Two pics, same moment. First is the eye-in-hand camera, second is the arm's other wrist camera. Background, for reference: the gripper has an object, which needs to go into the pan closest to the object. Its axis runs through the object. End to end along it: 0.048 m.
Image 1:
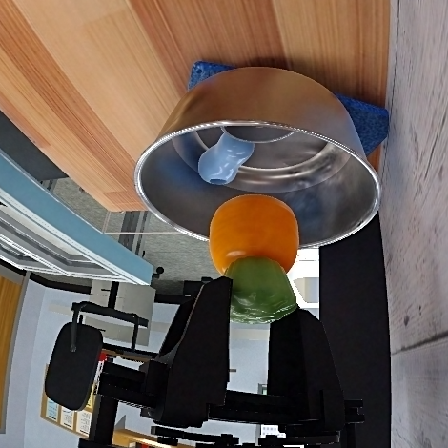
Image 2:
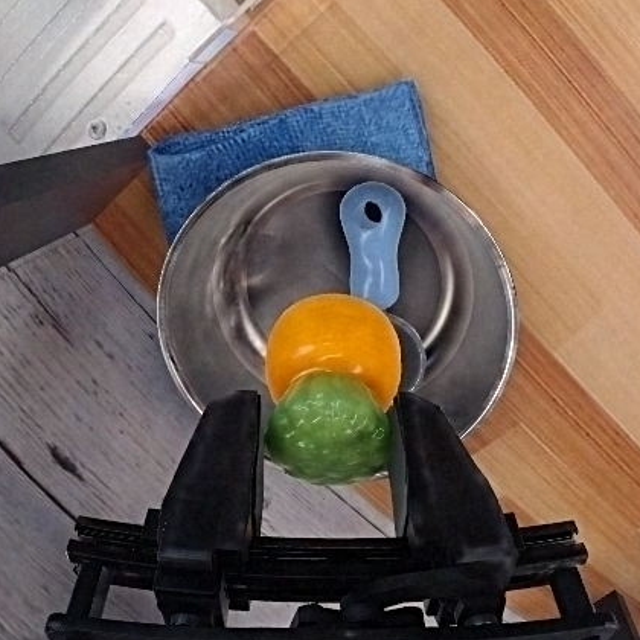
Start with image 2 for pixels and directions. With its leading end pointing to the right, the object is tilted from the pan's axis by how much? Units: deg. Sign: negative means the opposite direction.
-6

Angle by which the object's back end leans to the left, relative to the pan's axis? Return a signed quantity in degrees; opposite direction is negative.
-6

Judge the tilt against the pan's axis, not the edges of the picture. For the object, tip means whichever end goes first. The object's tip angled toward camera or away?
toward

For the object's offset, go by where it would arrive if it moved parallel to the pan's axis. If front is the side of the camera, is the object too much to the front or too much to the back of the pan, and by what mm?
Too much to the front, 1.0 mm.

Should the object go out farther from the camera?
Yes

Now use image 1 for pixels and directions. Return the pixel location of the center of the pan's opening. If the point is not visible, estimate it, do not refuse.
[255, 206]

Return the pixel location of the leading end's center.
[254, 218]

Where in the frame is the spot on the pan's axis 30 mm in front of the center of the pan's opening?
[251, 268]

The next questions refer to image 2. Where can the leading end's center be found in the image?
[333, 339]

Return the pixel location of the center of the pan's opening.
[335, 334]

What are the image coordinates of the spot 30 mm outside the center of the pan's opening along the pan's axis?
[326, 378]

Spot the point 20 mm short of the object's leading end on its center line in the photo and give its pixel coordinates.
[333, 382]

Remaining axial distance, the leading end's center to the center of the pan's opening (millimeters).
5.9 mm

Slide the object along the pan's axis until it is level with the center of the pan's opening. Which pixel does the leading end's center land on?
[335, 331]

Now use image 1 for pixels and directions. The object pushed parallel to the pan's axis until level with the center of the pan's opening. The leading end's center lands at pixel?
[254, 207]
